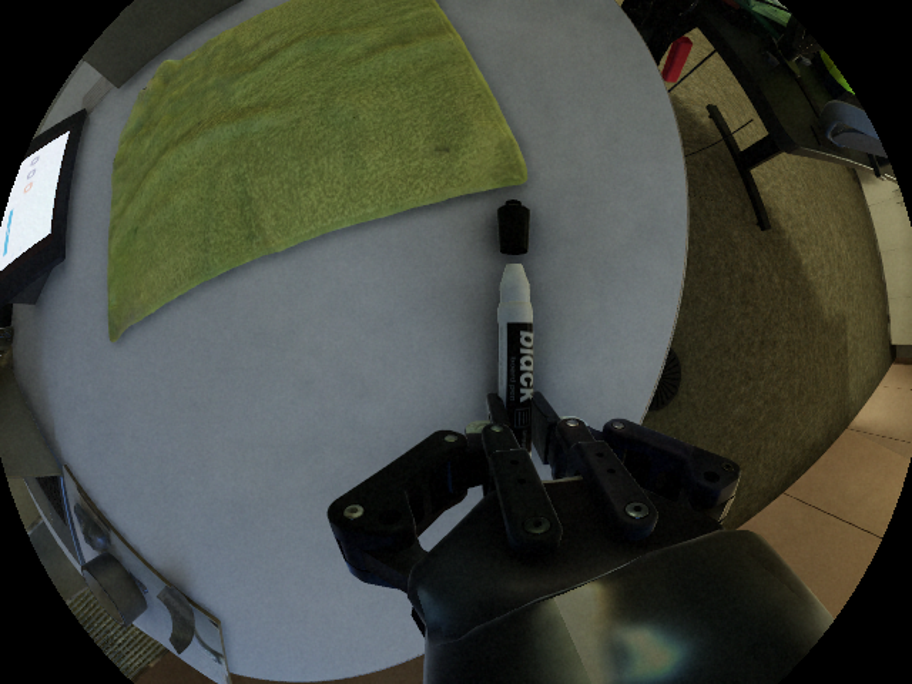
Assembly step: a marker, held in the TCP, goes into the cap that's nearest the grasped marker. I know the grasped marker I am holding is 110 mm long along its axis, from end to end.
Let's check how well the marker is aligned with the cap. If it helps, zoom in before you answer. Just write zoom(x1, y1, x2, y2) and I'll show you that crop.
zoom(420, 210, 580, 370)
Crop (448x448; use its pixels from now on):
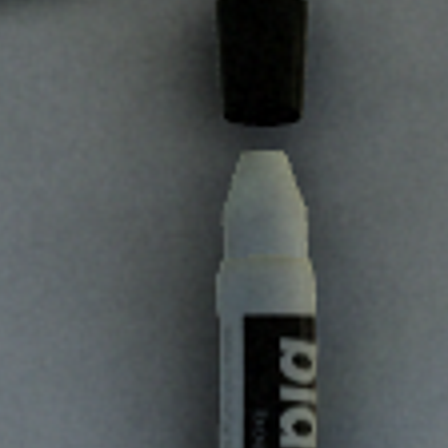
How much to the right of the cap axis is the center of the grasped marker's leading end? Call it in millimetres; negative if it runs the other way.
0
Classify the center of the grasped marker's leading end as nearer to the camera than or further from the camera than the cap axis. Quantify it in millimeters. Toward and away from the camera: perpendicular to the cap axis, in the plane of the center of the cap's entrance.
Can't tell exactly from this view: probably between 15 mm nearer and 3 mm nearer. A closer look or another angle would help.
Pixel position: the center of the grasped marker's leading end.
(262, 155)
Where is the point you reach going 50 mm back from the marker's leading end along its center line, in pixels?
(266, 439)
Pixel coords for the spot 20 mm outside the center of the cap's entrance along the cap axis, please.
(262, 219)
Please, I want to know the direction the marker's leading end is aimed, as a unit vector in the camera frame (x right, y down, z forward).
[-0.01, -1.00, -0.02]
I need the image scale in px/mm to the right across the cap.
5.4
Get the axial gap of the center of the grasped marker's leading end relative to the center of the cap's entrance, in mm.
10 mm
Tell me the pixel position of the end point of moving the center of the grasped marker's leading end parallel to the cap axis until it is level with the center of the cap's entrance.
(262, 102)
